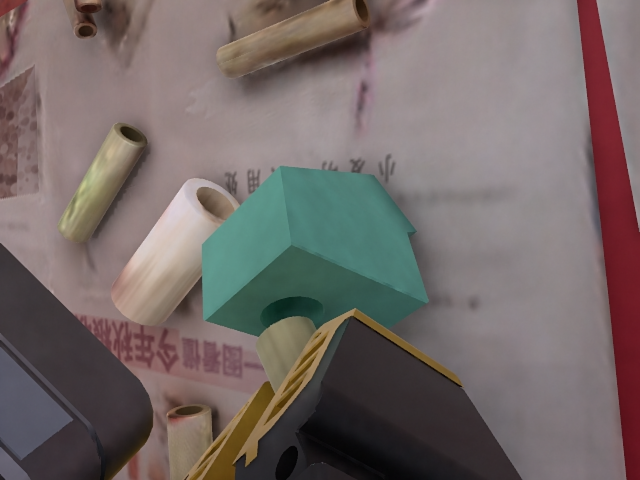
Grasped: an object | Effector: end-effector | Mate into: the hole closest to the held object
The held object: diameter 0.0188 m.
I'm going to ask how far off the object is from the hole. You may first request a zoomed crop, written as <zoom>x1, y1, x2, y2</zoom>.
<zoom>190, 250, 360, 420</zoom>
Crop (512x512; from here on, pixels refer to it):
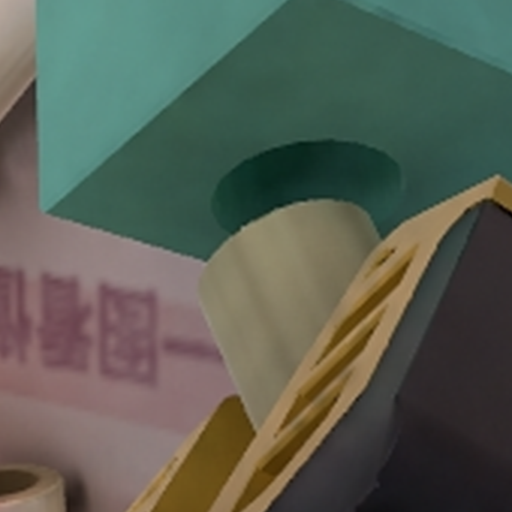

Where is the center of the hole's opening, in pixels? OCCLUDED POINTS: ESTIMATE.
(309, 196)

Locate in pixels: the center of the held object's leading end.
(284, 258)

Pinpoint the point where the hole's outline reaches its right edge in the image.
(406, 183)

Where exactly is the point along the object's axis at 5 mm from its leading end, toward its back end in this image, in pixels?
(303, 298)

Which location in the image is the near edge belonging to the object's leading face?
(276, 205)

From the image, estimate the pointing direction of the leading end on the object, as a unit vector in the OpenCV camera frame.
[-0.41, -0.68, 0.60]

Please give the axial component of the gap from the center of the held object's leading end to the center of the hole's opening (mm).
6 mm

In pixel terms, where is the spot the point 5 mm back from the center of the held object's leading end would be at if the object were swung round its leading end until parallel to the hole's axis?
(290, 302)

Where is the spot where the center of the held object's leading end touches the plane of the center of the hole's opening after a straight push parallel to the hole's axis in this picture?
(278, 204)

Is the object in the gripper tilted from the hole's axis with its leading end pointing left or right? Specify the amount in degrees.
left, 16°

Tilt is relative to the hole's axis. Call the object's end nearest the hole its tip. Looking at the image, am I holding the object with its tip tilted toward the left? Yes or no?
Yes
